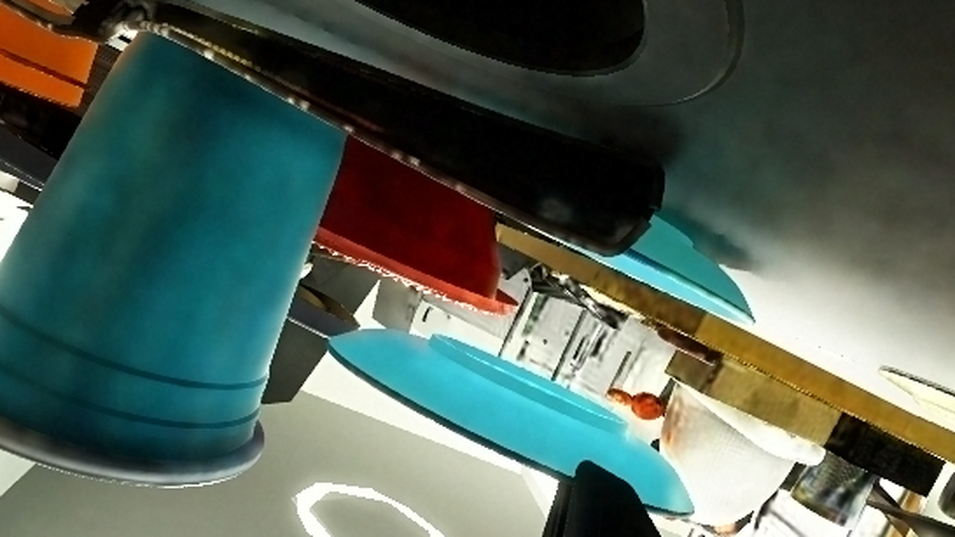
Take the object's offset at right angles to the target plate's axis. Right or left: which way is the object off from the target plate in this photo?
It's off to the right.
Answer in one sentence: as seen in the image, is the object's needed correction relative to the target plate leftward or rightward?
Its needed correction is leftward.
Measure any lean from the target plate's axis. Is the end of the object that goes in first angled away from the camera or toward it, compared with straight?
away
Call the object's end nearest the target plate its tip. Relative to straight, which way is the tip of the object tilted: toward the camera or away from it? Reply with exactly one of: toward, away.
away
